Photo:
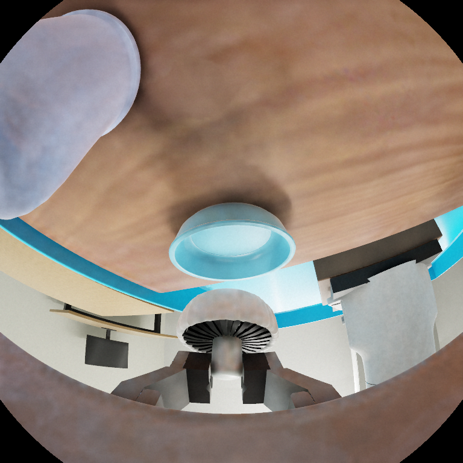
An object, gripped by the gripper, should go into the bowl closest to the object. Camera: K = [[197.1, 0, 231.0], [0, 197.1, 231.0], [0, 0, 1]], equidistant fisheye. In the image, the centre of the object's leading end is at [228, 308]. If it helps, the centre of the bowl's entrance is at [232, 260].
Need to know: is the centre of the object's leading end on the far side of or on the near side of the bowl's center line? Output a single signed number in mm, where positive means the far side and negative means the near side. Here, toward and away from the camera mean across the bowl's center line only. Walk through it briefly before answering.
Leading end at [228, 308], bowl at [232, 260]
Gap along the axis ≈ 28.8 mm
Pushed straight in, it lands at [226, 257]
Its miss has a component of 2.8 px to the near side
Scale that way ≈ 0.78 px/mm
Offset = 2.8 / 0.78 = 3.6 mm
Final answer: -3.6
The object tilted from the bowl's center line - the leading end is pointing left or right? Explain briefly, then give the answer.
Leading end at [228, 308]
30 mm back along its center line: [226, 365]
If it were straight, that would be at [230, 367]
The difference has a component of 3.2 px left
At about 2.29 px/mm, that's 3.2 / 2.29 = 1.4 mm
Its rear end leans asin(1.4 / 30) = 3° that way, so its leading end points right
Final answer: right
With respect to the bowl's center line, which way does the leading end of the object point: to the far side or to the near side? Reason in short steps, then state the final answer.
If it were straight, the object would be seen about 78° from end-on
It's seen about 56° from end-on
Its rear end leans 78 - 56 = 22° to the near side, so its leading end points to the far side
Final answer: far side
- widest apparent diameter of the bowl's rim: 116 px
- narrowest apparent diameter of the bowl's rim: 53 px
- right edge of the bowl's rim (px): [289, 256]
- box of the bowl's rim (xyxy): [174, 226, 290, 280]
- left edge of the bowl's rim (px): [175, 262]
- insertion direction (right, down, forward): [-0.05, -0.83, 0.56]
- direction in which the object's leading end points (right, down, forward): [0.01, -0.55, 0.83]
